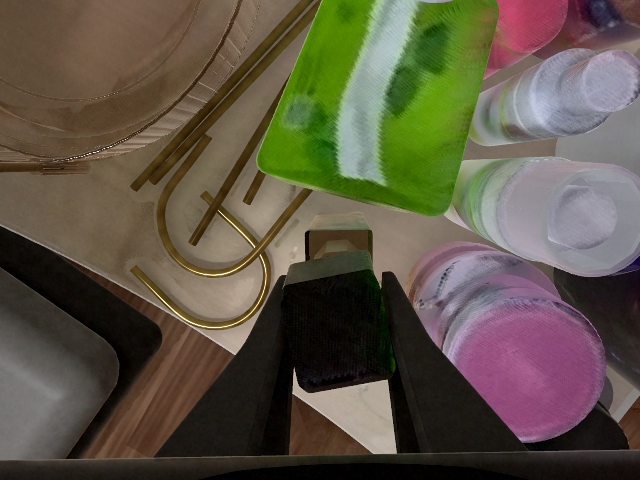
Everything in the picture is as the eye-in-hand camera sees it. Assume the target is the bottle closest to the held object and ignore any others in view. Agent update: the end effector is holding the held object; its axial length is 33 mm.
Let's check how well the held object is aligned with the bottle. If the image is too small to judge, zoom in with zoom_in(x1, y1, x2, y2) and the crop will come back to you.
zoom_in(260, 210, 420, 370)
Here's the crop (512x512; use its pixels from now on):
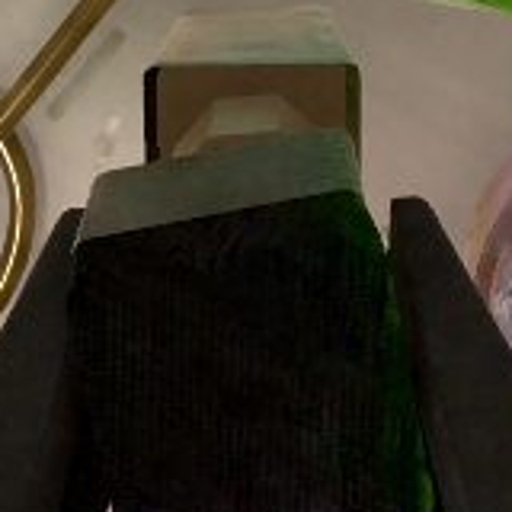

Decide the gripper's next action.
It's lined up and straight, so push it straight on.

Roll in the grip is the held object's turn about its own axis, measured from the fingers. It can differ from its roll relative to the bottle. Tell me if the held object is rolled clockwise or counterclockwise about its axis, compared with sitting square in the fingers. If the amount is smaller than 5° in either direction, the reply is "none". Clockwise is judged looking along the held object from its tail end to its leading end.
counterclockwise
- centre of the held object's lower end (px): x=247, y=292
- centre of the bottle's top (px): x=251, y=217
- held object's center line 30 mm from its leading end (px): x=250, y=389
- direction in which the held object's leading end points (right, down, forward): [0.03, -0.15, 0.99]
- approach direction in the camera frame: [0.05, -0.16, 0.99]
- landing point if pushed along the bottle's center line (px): x=249, y=215
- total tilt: 1°
